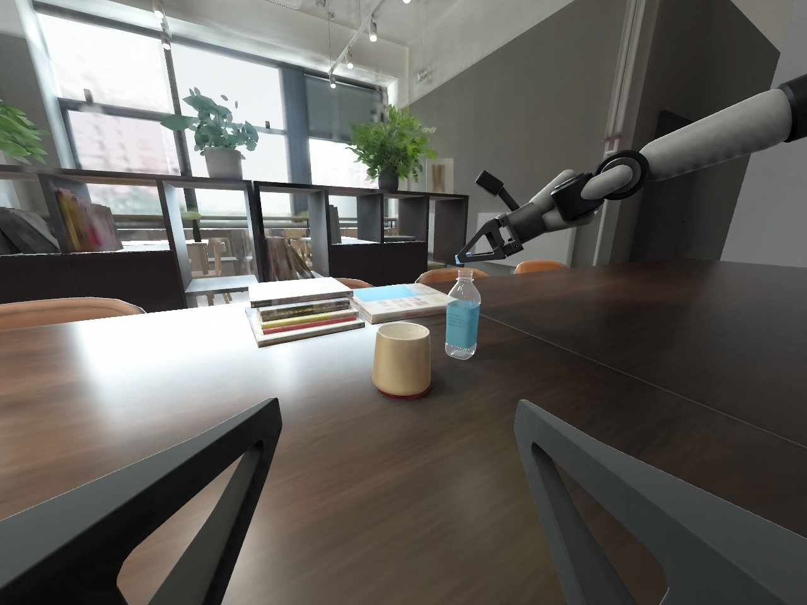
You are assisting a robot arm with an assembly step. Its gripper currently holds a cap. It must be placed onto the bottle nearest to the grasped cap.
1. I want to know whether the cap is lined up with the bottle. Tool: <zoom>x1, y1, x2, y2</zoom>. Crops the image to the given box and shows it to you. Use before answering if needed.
<zoom>410, 220, 510, 320</zoom>
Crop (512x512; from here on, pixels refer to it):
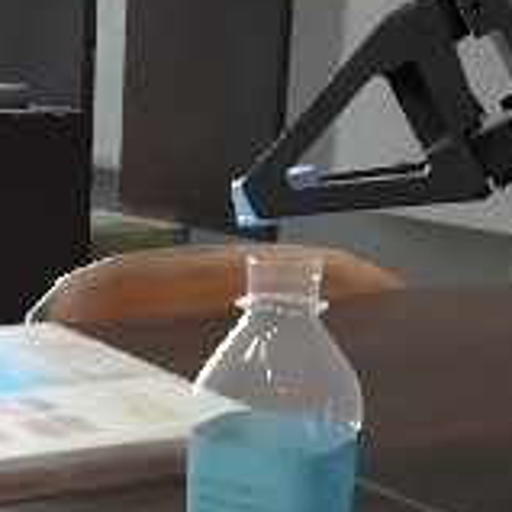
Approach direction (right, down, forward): [-0.01, 0.96, 0.27]
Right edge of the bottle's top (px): [323, 260]
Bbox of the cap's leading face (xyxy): [238, 208, 324, 227]

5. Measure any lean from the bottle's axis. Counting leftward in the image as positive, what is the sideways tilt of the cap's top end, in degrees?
13°

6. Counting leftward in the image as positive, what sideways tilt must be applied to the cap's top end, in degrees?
-13°

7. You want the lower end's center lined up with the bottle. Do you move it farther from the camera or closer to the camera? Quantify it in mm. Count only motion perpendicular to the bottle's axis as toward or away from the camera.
Can't tell exactly from this view: somewhere between 20.0 mm closer and 11.0 mm farther. I'd look again from closer, or from another side.
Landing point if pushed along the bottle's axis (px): [279, 255]
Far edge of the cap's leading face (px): [282, 212]
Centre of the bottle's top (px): [284, 258]
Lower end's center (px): [281, 217]
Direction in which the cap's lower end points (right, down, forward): [0.21, 0.96, 0.20]
